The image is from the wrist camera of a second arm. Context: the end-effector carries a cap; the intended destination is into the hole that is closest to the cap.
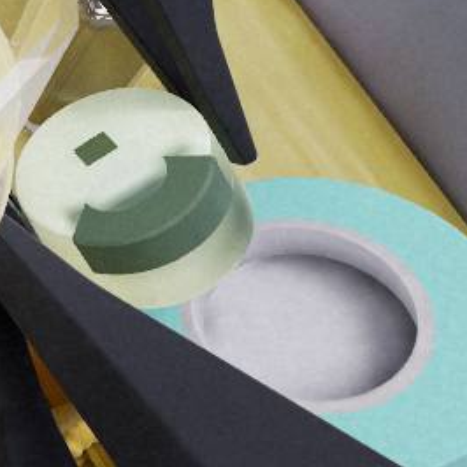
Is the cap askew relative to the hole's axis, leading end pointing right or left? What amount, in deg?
right, 0.3°
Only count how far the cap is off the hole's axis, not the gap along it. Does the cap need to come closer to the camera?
Yes.
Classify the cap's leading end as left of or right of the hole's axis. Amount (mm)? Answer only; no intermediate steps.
left, 24 mm
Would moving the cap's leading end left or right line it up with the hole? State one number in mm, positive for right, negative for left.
+24
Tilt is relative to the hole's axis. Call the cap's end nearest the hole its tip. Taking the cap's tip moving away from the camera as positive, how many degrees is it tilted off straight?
-3.5°
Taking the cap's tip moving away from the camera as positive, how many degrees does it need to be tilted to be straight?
3.5°
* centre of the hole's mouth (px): (292, 307)
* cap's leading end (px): (142, 222)
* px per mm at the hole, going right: 4.0
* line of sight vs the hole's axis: 23.9°
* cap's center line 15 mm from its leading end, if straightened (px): (124, 193)
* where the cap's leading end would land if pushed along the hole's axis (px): (195, 309)
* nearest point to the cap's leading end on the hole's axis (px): (255, 210)
